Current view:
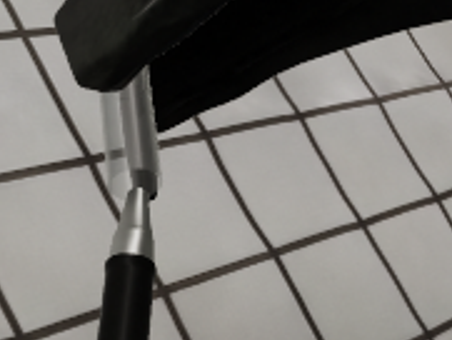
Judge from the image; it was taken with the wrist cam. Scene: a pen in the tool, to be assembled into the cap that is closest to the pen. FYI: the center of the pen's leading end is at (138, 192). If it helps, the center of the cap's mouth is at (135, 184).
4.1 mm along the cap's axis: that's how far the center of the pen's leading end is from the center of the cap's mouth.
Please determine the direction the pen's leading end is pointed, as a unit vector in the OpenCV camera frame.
[0.11, -0.83, 0.54]
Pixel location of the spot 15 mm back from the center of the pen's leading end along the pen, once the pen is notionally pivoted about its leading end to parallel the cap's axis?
(146, 266)
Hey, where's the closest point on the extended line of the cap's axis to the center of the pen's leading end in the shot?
(137, 204)
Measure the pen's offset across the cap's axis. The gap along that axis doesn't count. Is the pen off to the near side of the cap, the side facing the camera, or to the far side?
near
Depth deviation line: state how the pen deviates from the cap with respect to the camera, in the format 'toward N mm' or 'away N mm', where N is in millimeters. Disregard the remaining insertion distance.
toward 3.5 mm
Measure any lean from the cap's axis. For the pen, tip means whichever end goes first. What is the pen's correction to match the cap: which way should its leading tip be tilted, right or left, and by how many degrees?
Left, 9.8 degrees
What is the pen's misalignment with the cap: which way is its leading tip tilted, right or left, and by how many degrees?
Right, 9.8 degrees
